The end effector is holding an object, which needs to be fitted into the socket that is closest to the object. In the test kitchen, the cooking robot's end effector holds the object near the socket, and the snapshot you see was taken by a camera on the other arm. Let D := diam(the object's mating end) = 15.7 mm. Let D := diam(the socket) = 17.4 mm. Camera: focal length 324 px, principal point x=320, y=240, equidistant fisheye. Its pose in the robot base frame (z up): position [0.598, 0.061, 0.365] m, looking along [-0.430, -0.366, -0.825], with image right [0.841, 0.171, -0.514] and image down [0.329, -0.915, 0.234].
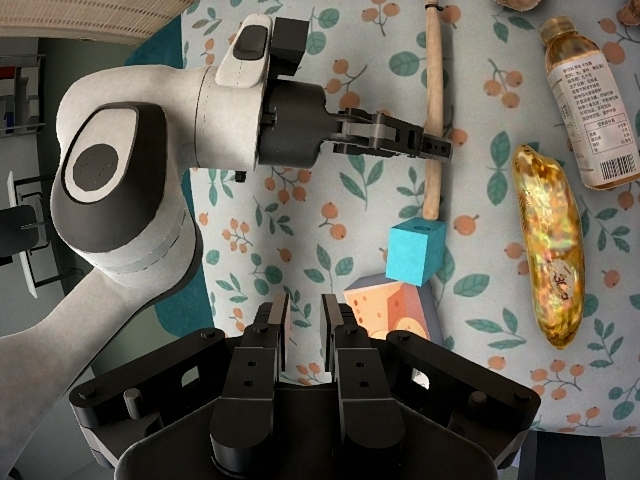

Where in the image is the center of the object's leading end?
x=430, y=220
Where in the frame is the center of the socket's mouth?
x=422, y=228
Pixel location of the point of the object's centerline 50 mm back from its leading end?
x=433, y=170
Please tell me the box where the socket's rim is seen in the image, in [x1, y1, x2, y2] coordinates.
[413, 226, 430, 230]
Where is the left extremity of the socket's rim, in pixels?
x=413, y=227
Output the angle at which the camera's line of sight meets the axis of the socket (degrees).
77 degrees
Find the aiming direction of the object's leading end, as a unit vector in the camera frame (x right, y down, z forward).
[0.00, 0.96, 0.29]
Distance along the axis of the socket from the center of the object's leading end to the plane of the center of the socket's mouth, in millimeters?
9 mm
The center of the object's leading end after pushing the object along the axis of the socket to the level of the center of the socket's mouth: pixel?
x=429, y=228
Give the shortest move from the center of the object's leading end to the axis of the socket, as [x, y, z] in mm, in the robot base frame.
[-6.8, -1.2, 2.3]
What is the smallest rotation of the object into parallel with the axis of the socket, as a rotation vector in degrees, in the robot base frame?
[-1, 0, -1]
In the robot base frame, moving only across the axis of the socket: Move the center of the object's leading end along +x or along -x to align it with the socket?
-x
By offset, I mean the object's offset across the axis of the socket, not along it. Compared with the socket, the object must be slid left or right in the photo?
Left
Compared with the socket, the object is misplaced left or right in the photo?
Right
